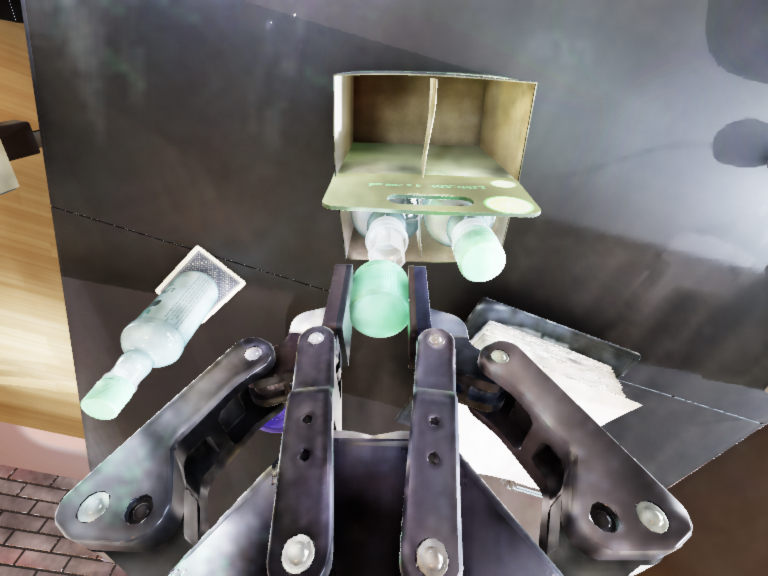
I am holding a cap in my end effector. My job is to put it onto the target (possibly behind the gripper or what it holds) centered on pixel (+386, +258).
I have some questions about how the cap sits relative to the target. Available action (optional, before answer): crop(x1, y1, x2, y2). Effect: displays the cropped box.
crop(290, 200, 460, 370)
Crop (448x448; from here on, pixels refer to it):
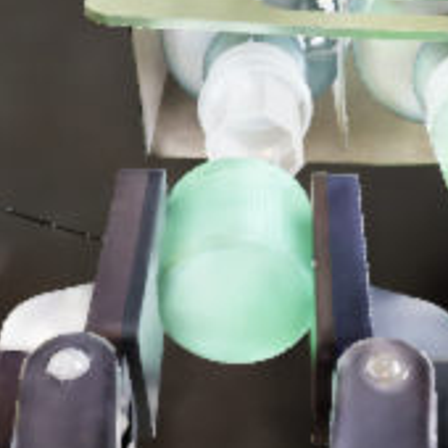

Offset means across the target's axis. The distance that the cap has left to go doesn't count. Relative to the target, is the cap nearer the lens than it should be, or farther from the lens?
Nearer

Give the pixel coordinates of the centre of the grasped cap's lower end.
(238, 219)

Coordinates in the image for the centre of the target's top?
(254, 154)

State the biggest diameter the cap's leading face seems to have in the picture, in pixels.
147 px

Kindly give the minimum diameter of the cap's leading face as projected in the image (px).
120 px

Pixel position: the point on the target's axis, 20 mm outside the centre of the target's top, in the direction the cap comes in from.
(254, 205)

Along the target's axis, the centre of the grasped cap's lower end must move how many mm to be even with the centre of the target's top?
35 mm

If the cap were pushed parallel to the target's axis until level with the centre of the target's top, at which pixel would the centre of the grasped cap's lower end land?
(241, 125)
